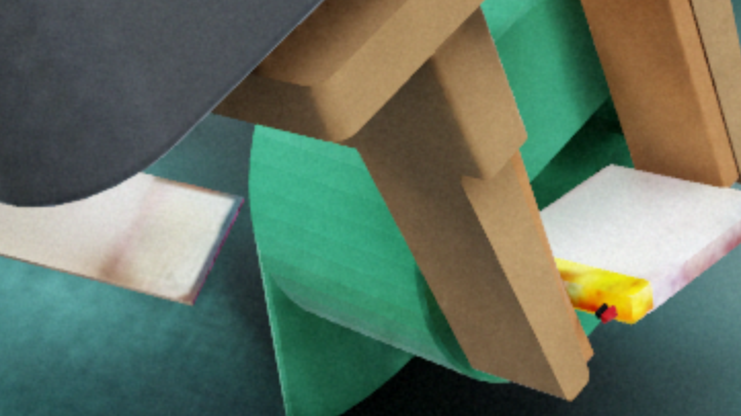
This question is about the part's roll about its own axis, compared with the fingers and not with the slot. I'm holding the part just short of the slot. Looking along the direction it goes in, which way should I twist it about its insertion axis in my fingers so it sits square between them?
Counterclockwise
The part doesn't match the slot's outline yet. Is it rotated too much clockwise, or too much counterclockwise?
It's rotated too much clockwise.
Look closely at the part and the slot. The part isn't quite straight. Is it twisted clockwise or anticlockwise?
clockwise
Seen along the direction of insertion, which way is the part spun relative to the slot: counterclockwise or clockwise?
It's spun clockwise.
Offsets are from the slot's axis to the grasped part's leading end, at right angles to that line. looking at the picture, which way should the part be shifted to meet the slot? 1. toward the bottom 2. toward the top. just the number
2
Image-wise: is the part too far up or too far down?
Too far down
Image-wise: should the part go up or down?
Up
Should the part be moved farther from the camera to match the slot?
Yes
